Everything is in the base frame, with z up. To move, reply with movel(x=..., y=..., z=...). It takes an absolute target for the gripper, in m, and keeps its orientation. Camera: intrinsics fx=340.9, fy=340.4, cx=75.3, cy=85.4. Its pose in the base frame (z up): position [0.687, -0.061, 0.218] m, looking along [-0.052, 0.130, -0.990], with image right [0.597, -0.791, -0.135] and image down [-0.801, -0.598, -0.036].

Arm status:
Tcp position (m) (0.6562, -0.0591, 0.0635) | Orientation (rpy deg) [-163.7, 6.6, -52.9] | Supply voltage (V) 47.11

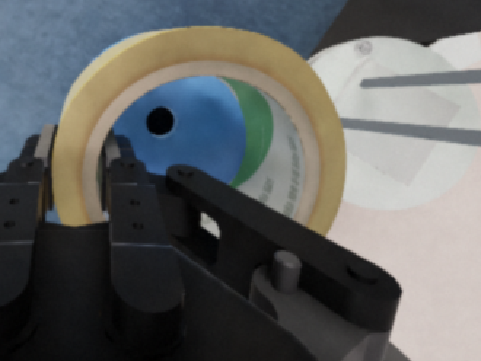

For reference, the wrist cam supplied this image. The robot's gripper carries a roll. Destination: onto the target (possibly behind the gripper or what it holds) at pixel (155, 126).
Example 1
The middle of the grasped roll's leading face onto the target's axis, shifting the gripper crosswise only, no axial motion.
movel(x=0.6572, y=-0.0539, z=0.0635)
